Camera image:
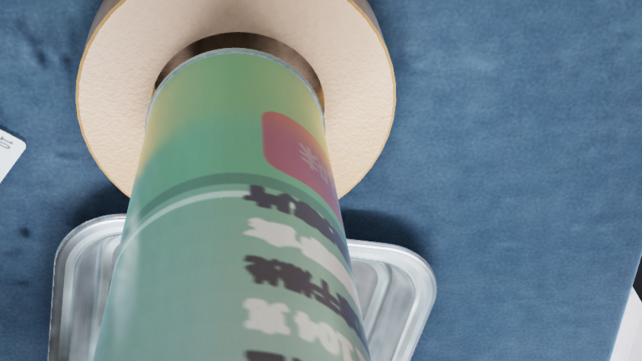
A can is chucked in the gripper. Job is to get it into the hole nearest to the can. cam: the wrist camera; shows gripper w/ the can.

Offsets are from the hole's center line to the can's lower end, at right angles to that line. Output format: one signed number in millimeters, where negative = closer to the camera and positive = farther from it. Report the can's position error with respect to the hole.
-1.2

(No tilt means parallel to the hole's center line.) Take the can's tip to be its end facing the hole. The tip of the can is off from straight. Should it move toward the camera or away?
toward

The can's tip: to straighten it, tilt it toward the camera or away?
Toward, by 7.1°.

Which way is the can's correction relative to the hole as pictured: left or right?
Right
